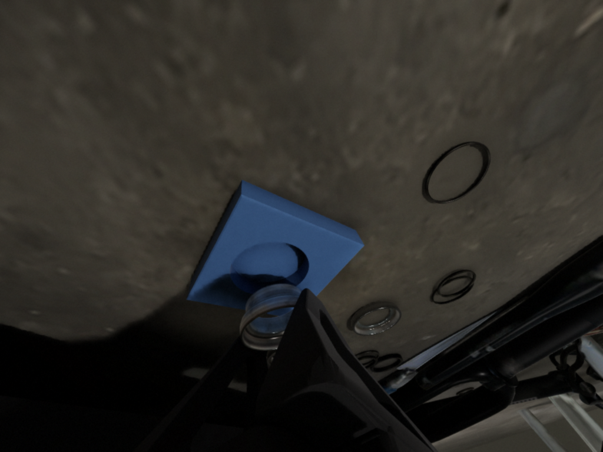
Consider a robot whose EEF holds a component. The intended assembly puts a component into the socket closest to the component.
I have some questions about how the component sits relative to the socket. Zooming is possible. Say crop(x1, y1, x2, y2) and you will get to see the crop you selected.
crop(190, 200, 340, 350)
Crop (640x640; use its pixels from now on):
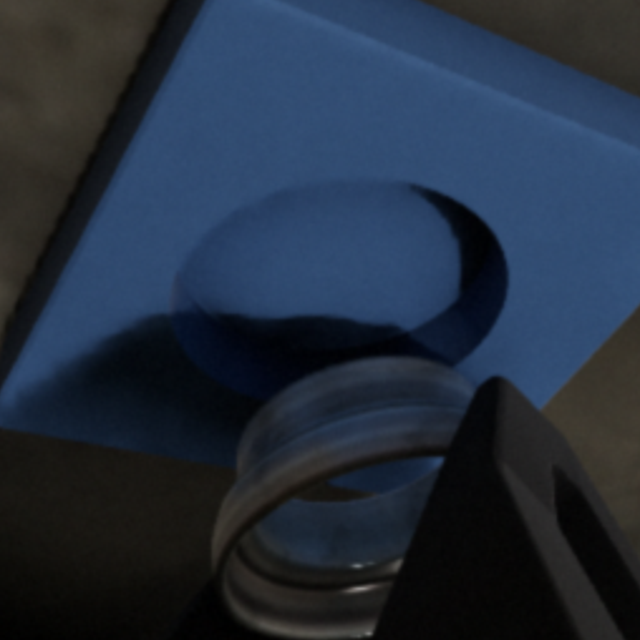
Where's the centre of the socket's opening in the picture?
[344, 303]
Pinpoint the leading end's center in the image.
[362, 435]
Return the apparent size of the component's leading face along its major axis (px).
250 px
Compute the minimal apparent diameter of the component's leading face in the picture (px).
143 px
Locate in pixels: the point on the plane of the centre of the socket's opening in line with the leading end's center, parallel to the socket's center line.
[357, 384]
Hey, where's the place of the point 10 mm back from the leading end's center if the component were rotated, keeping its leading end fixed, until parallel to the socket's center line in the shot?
[369, 501]
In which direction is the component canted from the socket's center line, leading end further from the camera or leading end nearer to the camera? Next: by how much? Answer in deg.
Further, 0.3°
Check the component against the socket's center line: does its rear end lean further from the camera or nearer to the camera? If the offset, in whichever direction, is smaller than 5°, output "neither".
neither
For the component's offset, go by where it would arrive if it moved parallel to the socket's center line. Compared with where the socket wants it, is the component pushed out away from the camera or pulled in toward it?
Pushed out
